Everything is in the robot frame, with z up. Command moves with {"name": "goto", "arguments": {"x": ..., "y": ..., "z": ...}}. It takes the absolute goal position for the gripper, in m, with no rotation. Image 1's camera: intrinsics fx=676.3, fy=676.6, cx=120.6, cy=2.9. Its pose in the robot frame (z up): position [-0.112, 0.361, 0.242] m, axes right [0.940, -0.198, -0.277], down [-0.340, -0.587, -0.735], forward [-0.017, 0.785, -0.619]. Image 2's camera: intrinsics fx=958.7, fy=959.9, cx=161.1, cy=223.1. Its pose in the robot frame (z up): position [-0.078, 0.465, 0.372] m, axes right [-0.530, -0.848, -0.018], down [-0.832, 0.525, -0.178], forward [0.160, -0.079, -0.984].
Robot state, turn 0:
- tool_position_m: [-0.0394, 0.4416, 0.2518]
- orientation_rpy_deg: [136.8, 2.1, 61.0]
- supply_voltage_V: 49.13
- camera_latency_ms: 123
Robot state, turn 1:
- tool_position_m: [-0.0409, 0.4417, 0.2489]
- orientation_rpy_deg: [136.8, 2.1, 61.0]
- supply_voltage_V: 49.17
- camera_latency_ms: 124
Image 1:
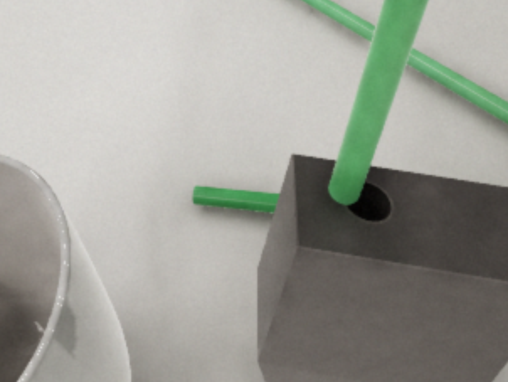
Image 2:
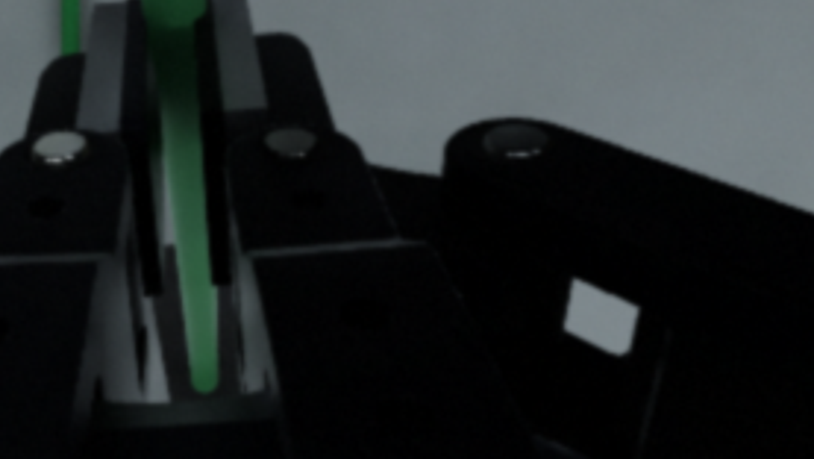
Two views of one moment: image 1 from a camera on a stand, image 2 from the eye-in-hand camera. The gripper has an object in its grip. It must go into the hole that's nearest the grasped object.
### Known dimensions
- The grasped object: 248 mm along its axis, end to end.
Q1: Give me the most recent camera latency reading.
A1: 124 ms
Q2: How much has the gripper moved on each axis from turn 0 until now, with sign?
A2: [-0.0015, 0.0001, -0.0029]
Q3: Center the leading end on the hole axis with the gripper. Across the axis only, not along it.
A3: {"name": "goto", "arguments": {"x": -0.0359, "y": 0.4389, "z": 0.2471}}
